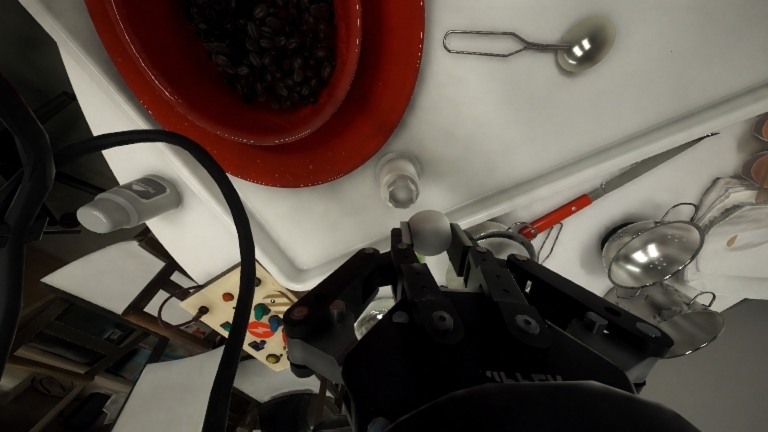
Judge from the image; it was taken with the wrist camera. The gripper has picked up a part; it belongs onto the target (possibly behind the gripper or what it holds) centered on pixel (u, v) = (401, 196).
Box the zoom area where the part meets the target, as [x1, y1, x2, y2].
[380, 140, 510, 270]
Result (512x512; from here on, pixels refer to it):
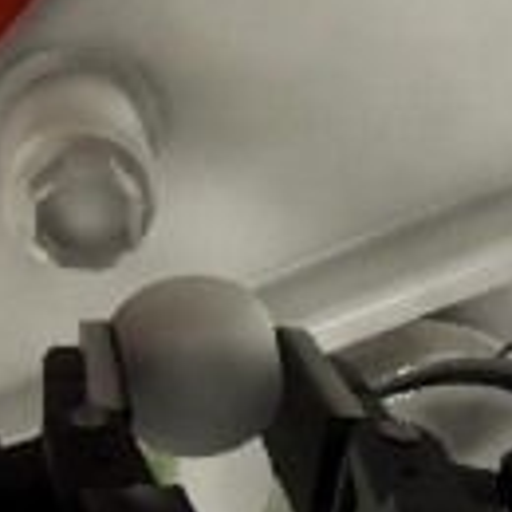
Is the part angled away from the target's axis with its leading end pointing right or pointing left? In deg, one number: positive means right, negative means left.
+3.5
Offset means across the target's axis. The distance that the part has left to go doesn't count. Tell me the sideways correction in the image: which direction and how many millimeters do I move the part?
Left, 13.6 mm
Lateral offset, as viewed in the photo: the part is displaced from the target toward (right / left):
Right
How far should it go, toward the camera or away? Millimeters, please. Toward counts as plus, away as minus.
+15.4 mm
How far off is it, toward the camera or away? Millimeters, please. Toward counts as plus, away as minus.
-15.4 mm
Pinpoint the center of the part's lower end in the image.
(187, 346)
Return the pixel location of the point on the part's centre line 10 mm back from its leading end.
(194, 380)
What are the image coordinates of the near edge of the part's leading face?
(171, 277)
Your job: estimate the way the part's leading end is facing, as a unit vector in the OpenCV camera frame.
[0.03, -0.56, 0.83]
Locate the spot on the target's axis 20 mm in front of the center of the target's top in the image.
(92, 262)
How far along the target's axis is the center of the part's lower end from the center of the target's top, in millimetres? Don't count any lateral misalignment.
34.0 mm
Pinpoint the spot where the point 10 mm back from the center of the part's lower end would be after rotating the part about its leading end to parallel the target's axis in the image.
(197, 375)
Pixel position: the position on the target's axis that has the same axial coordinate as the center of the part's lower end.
(97, 294)
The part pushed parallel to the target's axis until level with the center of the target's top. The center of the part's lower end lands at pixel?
(161, 269)
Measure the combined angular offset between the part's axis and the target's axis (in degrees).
7.1
